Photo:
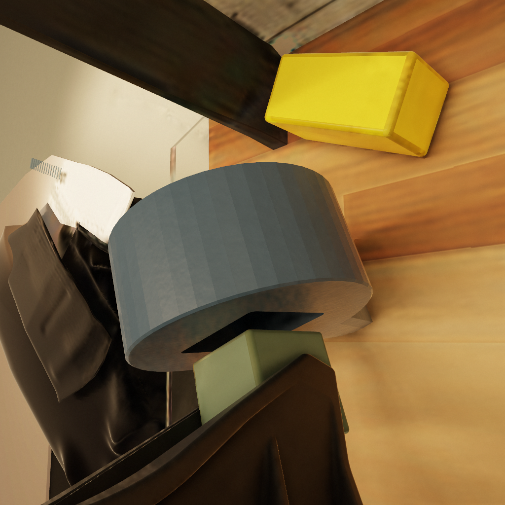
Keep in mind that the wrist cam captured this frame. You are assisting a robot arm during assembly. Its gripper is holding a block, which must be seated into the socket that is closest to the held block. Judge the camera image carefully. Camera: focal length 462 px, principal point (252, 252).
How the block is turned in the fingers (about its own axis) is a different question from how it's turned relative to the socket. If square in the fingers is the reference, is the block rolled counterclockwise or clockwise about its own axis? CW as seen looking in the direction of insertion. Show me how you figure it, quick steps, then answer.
Across its leading end, its midline runs from (216, 346) to (291, 347)
Square in the fingers, that would run from (218, 345) to (289, 347)
So it's rolled about 4° counterclockwise
So: Counterclockwise

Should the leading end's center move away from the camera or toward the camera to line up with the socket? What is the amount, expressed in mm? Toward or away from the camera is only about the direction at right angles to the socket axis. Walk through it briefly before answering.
Leading end at (256, 346), socket at (253, 333)
Gap along the axis ≈ 3.9 mm
Pushed straight in, it lands at (252, 334)
Its miss has a component of 1.4 px away from the camera
Scale that way ≈ 0.77 px/mm
Offset = 1.4 / 0.77 = 1.8 mm
So: Toward, 1.8 mm

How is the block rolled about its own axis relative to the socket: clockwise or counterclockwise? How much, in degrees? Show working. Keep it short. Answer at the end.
Across its leading end, its midline runs from (216, 346) to (291, 347)
Matched to the socket, that would run from (219, 345) to (288, 348)
So it's rolled about 5° counterclockwise
So: Counterclockwise, 5°

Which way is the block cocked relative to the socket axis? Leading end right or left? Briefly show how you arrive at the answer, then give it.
Leading end at (256, 346)
10 mm back along its center line: (263, 379)
If it were straight, that would be at (265, 379)
The difference has a component of 1.7 px left
At about 3.39 px/mm, that's 1.7 / 3.39 = 0.5 mm
Its rear end leans asin(0.5 / 10) = 3° that way, so its leading end points right
So: Right

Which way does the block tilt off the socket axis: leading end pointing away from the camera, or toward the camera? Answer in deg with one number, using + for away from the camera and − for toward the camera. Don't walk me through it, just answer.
3

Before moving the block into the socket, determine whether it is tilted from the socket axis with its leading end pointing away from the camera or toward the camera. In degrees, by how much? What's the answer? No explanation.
Away, 3°
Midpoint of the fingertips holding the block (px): (276, 378)
